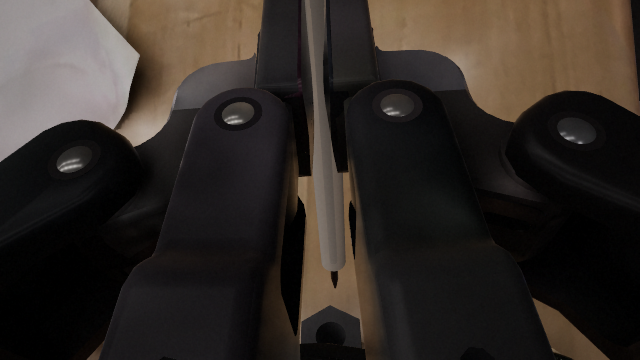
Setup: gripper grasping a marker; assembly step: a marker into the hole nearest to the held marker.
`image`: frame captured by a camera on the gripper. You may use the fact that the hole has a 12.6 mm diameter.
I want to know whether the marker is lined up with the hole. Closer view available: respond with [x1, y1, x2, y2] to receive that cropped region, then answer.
[250, 220, 390, 360]
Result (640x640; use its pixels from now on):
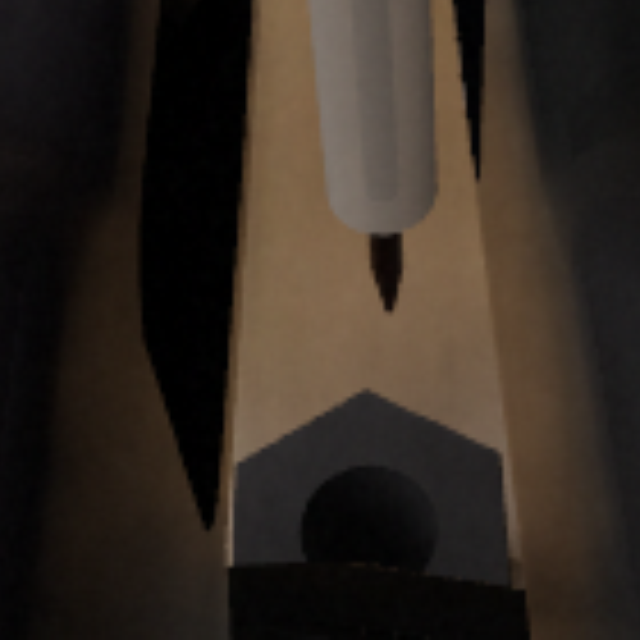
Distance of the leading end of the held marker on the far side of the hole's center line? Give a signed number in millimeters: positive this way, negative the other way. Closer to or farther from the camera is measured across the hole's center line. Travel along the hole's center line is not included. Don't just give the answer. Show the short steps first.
Leading end at (389, 308), hole at (368, 529)
Gap along the axis ≈ 32.7 mm
Pushed straight in, it lands at (409, 506)
Its miss has a component of 18.2 px farther from the camera
Scale that way ≈ 10.44 px/mm
Offset = 18.2 / 10.44 = 1.7 mm
Answer: +1.7
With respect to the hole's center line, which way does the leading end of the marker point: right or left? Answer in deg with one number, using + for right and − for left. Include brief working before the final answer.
Leading end at (389, 308)
30 mm back along its center line: (374, 67)
If it were straight, that would be at (365, 69)
The difference has a component of 8.6 px right
At about 14.47 px/mm, that's 8.6 / 14.47 = 0.6 mm
Its tail end leans asin(0.6 / 30) = 1° that way, so its leading end points left
Answer: -1
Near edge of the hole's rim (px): (376, 597)
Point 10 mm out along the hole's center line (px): (361, 475)
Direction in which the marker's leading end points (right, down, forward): [0.06, 0.73, 0.68]
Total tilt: 1°
